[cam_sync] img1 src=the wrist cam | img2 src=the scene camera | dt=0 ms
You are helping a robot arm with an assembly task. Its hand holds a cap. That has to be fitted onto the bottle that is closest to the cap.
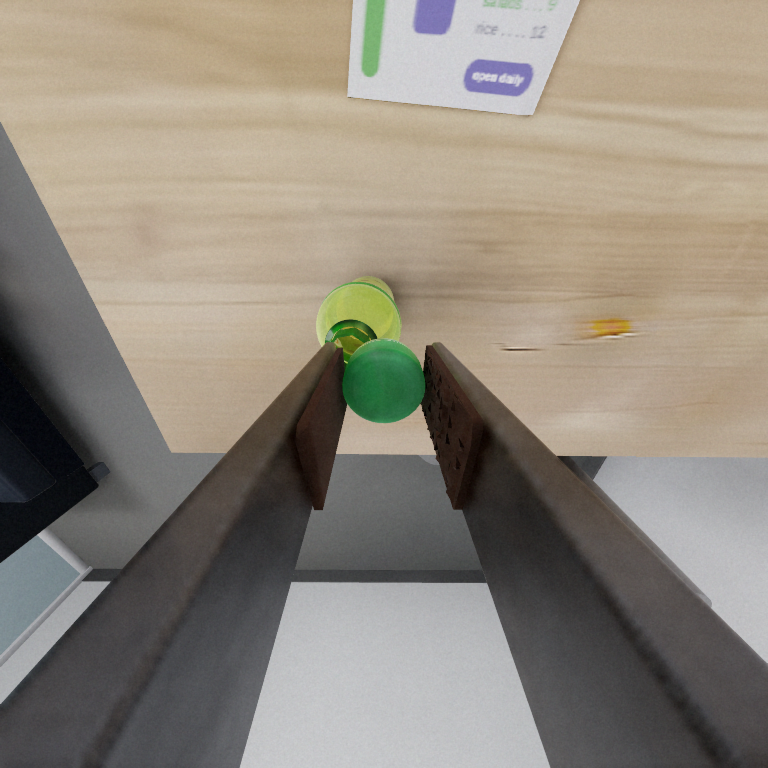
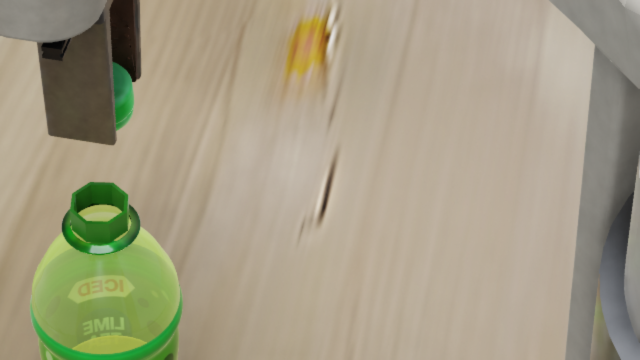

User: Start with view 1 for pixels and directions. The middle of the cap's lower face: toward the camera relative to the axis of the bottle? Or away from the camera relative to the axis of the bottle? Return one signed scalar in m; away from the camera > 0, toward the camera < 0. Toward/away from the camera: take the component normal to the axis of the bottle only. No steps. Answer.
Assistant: -0.0082

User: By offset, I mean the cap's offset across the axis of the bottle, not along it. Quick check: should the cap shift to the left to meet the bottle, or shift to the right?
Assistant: It should shift to the left.

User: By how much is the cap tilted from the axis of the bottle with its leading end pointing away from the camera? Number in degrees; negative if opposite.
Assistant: 1

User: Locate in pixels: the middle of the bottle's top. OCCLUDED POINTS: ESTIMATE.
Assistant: (349, 354)

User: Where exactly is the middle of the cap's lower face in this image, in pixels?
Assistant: (383, 373)

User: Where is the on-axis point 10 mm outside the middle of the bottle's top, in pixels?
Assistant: (346, 361)

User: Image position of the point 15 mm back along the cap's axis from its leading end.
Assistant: (383, 390)

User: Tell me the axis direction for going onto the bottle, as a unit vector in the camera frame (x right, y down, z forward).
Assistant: [0.00, -0.45, 0.89]

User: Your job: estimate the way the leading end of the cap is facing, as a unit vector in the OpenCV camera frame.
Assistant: [-0.01, -0.44, 0.90]

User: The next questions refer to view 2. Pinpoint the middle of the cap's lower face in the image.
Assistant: (97, 110)

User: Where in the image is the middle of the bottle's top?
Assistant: (99, 202)

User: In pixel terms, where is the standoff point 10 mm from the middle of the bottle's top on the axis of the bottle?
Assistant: (98, 185)

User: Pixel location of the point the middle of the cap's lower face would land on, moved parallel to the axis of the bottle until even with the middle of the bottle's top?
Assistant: (101, 168)

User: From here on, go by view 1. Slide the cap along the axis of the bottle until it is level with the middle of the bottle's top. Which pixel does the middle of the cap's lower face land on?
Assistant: (383, 347)
